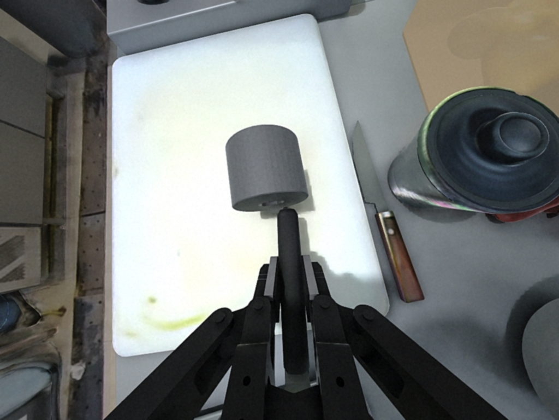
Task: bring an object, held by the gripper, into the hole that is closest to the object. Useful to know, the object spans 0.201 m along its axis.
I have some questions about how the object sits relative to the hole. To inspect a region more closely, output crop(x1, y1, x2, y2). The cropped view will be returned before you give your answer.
crop(210, 180, 340, 310)
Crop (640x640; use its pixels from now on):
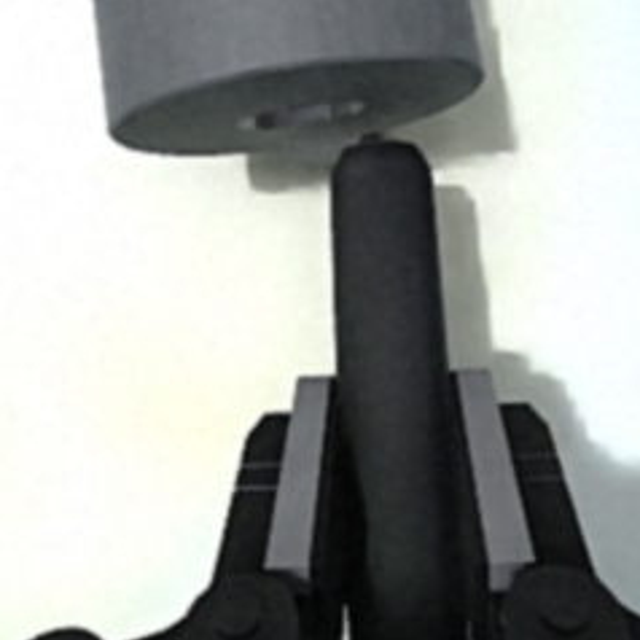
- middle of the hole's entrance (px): (300,116)
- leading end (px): (378,147)
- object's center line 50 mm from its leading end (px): (398,463)
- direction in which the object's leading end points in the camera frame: [-0.04, -0.91, 0.40]
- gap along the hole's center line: 6.3 mm
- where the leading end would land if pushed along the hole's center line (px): (372,111)
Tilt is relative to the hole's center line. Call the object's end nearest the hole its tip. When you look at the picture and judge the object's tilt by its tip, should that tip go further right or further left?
The tip should go further left.
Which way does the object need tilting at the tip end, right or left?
Left
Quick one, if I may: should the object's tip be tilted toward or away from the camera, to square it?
Toward
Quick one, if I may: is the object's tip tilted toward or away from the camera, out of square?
Away
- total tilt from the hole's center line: 16°
